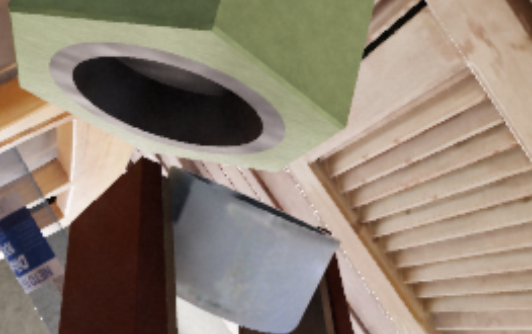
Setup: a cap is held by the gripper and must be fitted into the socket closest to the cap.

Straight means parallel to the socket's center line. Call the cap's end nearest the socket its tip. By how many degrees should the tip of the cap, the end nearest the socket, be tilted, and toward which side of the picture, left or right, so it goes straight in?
9° to the left

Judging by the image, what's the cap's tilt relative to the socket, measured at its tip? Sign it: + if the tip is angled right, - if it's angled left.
9°

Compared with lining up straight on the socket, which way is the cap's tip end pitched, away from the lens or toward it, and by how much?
Toward the lens, 18°

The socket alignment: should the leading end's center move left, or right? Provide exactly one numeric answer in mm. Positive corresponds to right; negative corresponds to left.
-18.3

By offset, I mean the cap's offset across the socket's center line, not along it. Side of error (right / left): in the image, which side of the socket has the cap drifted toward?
Right
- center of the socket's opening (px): [168, 107]
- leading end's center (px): [256, 202]
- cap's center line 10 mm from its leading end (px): [232, 256]
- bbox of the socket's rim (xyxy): [72, 55, 262, 146]
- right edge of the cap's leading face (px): [340, 240]
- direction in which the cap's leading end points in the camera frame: [0.40, -0.90, -0.14]
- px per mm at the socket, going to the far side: 2.2
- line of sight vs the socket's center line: 69°
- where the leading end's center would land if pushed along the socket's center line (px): [272, 137]
